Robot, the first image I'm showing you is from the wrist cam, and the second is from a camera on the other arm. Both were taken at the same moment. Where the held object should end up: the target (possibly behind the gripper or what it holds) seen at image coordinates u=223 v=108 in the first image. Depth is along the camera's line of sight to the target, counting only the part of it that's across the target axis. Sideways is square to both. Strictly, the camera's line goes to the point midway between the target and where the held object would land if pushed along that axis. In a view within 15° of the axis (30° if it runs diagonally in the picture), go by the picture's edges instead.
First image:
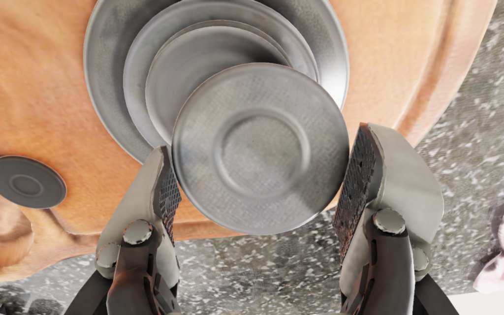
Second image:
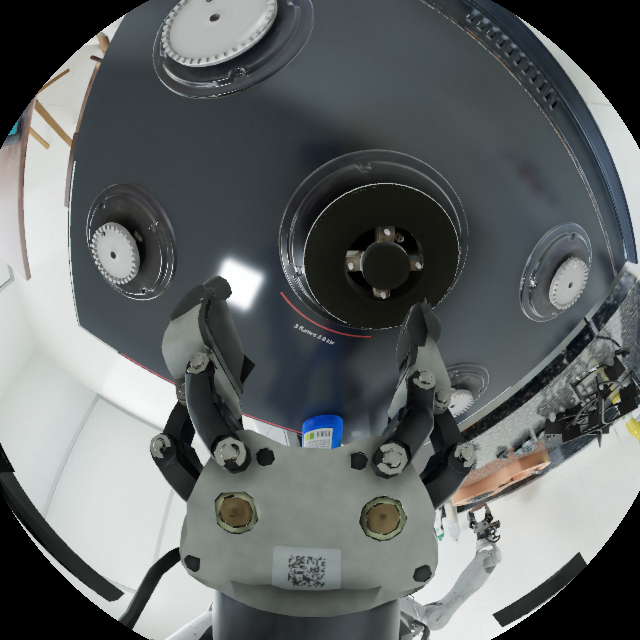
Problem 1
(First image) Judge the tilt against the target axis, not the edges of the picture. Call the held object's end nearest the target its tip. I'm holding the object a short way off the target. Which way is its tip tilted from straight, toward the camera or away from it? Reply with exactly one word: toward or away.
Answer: away
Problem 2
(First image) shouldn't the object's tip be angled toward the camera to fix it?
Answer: yes
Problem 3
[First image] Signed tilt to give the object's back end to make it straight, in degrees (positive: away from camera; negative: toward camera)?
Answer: +22°
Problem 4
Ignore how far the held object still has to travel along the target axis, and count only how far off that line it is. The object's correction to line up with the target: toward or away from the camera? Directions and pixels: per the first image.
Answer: Toward
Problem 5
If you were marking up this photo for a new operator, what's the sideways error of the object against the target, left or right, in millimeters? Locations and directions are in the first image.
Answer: Right, 16.1 mm
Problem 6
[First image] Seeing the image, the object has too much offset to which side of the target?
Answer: The right
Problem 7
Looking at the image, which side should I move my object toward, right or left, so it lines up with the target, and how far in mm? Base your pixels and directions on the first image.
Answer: Left, 16.1 mm
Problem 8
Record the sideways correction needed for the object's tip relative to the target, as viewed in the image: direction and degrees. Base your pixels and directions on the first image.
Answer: Left, 4°
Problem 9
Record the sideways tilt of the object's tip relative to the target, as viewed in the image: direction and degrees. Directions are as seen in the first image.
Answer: Right, 4°
